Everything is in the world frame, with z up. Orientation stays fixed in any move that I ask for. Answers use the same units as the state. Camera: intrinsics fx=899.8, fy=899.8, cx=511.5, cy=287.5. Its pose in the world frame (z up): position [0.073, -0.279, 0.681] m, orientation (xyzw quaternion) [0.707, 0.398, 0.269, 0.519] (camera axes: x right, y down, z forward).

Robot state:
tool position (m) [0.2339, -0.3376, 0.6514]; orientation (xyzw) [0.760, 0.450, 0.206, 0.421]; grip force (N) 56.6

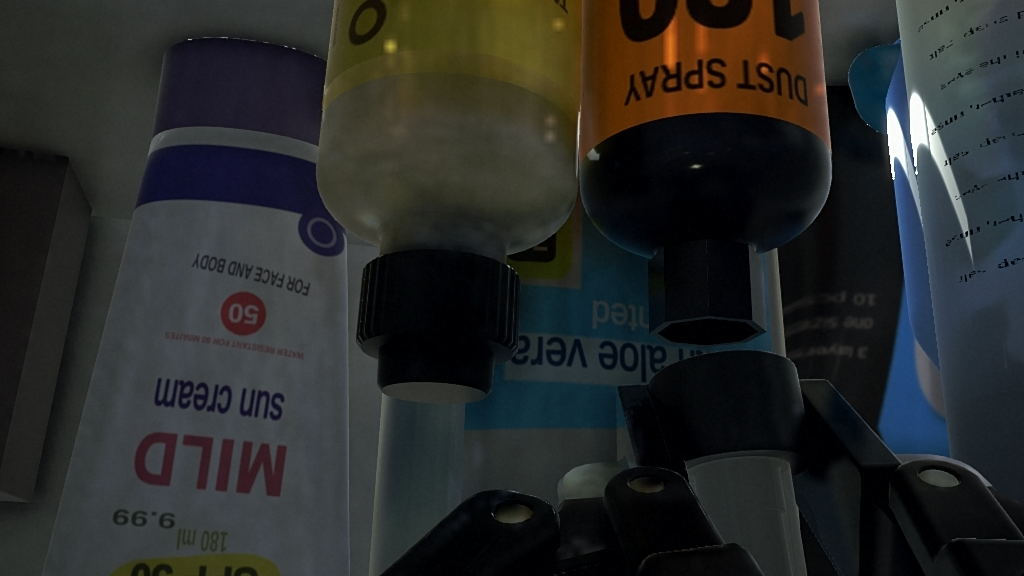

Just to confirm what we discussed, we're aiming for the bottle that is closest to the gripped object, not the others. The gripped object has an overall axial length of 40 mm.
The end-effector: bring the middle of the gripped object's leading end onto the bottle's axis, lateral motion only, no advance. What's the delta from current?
[-0.0009, -0.0019, 0.0000]
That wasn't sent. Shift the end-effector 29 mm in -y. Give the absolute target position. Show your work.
Now at [0.2339, -0.3376, 0.6514]
Move by [0.0000, -0.0290, 0.0000]
x: 0.2339 + 0.0000 = 0.2339
y: -0.3376 - 0.0290 = -0.3666
z: 0.6514 + 0.0000 = 0.6514
Final answer: [0.2339, -0.3666, 0.6514]
